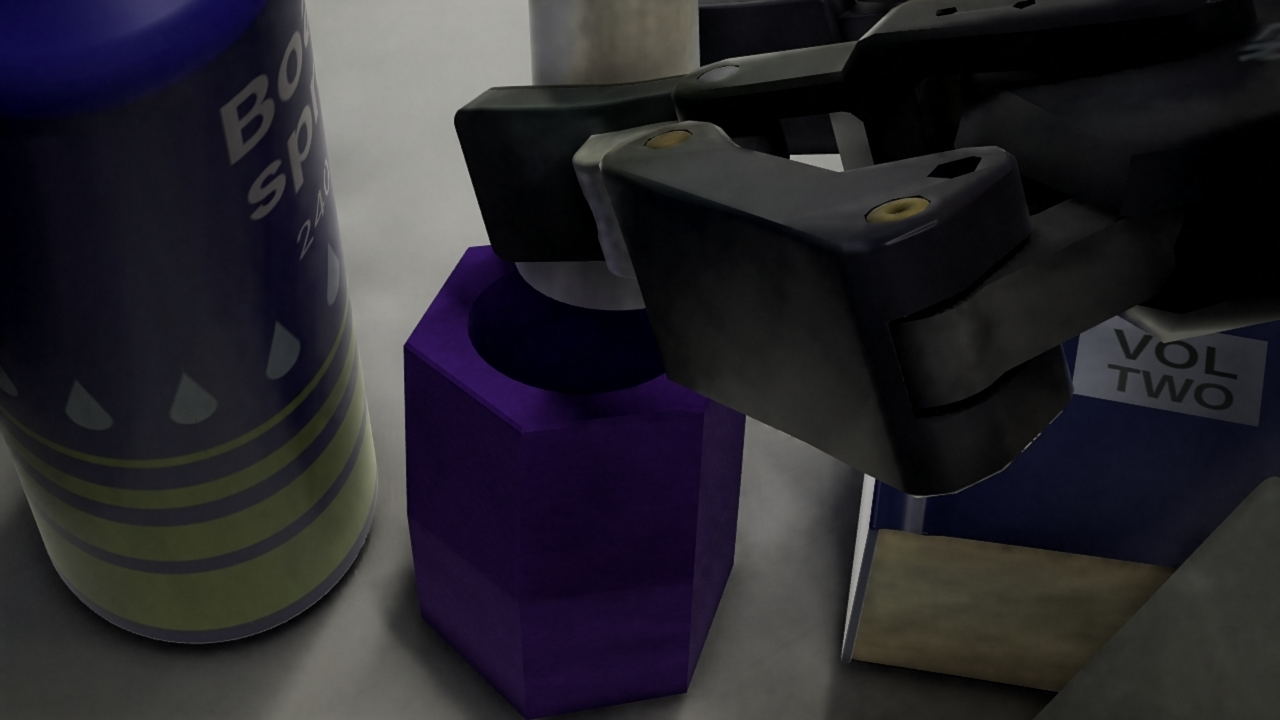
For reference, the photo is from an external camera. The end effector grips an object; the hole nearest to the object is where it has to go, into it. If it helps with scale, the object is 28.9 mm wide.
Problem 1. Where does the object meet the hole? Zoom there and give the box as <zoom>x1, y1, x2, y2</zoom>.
<zoom>210, 0, 860, 650</zoom>
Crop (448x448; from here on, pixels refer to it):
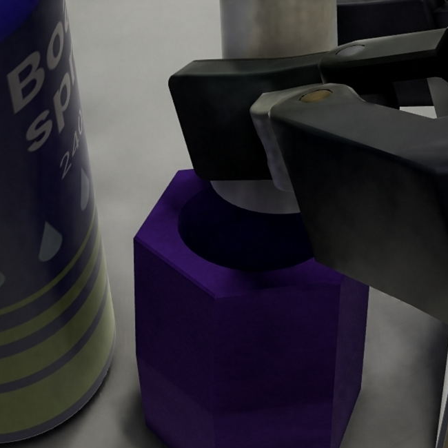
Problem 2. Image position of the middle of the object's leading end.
[283, 174]
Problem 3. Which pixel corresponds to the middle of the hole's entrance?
[255, 223]
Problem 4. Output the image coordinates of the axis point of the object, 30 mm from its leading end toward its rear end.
[278, 37]
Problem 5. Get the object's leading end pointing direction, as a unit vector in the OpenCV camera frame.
[0.03, 0.82, 0.57]
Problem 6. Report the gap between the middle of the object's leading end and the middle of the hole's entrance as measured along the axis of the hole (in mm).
6.3 mm
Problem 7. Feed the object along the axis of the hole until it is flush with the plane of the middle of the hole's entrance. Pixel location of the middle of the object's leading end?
[282, 200]
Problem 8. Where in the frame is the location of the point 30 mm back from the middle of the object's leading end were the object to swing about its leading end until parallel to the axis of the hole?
[289, 41]
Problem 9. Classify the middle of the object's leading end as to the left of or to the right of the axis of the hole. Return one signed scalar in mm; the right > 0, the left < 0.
5.1
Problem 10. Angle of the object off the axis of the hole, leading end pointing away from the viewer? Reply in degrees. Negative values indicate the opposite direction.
-3
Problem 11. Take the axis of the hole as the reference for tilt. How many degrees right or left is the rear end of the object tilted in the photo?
4° left.
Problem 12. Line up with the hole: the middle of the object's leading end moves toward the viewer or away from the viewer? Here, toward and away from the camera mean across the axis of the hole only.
Toward
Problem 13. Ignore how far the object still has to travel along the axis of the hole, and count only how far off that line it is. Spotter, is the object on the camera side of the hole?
No
